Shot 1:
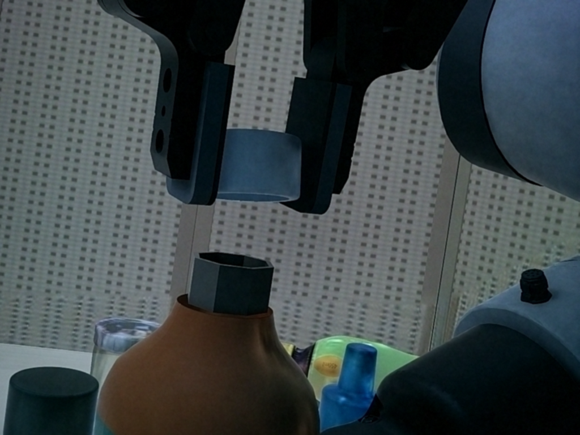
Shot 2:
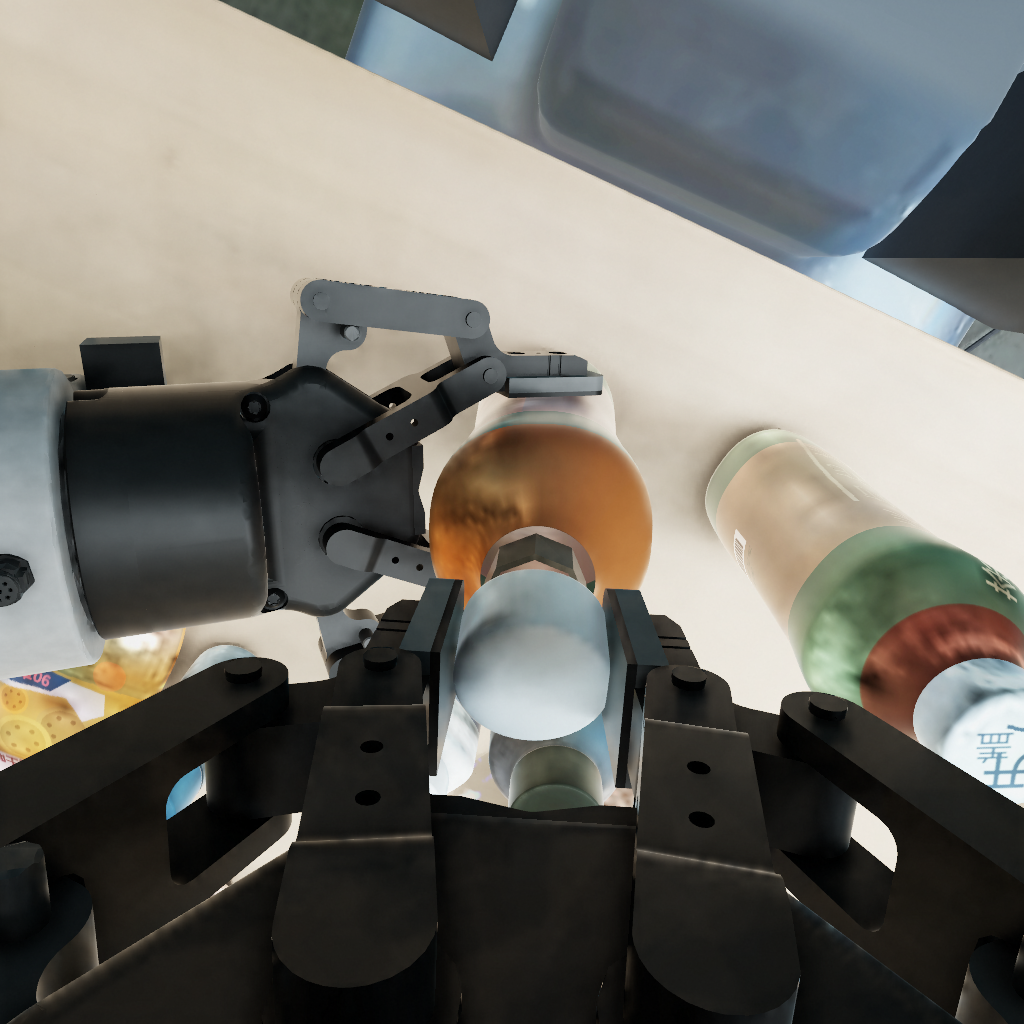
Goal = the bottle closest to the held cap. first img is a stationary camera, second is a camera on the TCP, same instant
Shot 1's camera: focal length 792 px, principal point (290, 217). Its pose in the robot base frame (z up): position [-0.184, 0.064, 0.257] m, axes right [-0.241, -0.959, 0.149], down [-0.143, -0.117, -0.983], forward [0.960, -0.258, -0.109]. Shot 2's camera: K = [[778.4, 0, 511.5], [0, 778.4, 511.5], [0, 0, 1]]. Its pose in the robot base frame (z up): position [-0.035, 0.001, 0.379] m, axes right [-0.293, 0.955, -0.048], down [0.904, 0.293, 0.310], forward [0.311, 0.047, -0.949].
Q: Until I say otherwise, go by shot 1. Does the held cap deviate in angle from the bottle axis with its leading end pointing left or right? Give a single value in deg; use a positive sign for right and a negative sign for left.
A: 6
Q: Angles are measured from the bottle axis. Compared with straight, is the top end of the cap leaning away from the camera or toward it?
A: Away
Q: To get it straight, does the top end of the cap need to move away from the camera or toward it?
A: Toward
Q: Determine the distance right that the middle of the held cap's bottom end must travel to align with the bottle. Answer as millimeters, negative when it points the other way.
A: -1
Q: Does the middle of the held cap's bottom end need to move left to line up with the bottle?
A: yes
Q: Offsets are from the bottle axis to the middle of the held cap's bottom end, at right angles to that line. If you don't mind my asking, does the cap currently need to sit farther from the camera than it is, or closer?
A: farther
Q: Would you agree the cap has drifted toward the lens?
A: Yes
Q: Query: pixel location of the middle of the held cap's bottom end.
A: (247, 197)
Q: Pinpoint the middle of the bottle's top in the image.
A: (233, 259)
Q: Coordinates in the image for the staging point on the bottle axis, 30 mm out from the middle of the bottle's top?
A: (248, 156)
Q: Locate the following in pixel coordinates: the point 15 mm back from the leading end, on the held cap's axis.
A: (249, 144)
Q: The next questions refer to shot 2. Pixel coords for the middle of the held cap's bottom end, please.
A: (534, 627)
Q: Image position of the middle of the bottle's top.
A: (534, 604)
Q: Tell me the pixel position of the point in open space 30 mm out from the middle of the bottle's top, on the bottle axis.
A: (530, 670)
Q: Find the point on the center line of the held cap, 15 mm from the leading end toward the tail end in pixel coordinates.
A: (532, 677)
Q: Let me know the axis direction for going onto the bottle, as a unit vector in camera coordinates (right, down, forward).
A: [0.05, -0.31, 0.95]
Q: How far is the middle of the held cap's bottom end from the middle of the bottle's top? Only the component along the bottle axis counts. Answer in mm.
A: 19 mm
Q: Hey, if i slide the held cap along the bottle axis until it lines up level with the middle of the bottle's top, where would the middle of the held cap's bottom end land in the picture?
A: (535, 589)
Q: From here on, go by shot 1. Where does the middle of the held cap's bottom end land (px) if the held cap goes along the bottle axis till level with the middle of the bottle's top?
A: (238, 261)
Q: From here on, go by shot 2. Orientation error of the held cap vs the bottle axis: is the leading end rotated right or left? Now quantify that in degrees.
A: left, 1 degree
